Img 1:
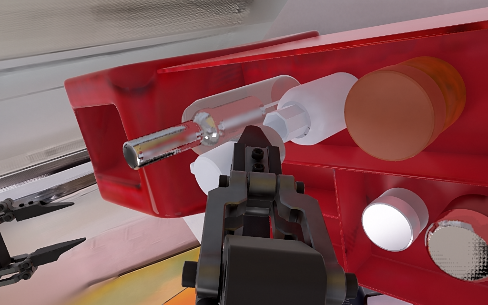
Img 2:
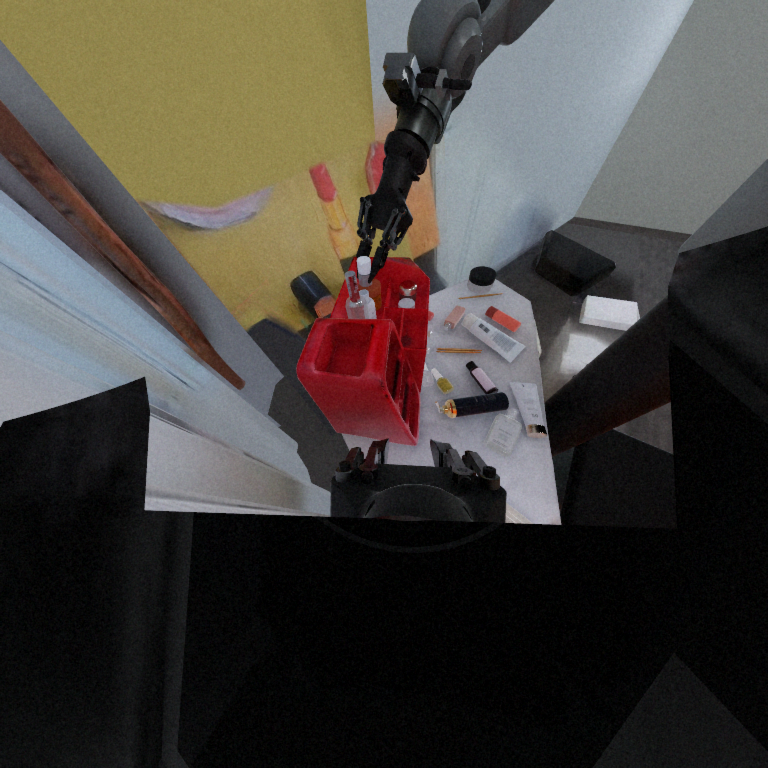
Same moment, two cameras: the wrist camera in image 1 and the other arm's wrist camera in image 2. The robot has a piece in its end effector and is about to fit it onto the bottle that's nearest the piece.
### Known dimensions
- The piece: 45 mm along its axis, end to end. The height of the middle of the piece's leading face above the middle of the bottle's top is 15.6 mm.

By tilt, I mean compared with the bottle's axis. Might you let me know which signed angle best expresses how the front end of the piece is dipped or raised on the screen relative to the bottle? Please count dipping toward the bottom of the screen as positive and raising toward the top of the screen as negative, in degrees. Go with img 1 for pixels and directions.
-2.6°
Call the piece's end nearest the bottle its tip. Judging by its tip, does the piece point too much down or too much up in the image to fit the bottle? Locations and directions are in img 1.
up
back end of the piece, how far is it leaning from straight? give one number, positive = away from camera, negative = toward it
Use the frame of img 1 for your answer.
+1.7°
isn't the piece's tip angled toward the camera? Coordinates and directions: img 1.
yes
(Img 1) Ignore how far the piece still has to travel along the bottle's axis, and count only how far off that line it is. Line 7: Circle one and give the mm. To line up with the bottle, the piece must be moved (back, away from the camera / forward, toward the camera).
Back, away from the camera, 4.1 mm
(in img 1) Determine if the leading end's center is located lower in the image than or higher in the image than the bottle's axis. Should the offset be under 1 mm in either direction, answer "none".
lower
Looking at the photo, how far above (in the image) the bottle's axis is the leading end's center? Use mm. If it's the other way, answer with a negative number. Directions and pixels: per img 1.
-7.6
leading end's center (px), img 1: [268, 145]
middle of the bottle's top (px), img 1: [275, 128]
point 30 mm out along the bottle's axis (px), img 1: [240, 143]
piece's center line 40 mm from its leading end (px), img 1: [215, 174]
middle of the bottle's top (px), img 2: [363, 292]
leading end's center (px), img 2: [365, 283]
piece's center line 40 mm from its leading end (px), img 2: [363, 262]
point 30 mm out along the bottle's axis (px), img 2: [361, 277]
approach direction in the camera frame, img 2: [0.07, 0.54, 0.84]
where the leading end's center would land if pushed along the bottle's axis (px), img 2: [366, 290]
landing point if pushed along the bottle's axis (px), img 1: [285, 137]
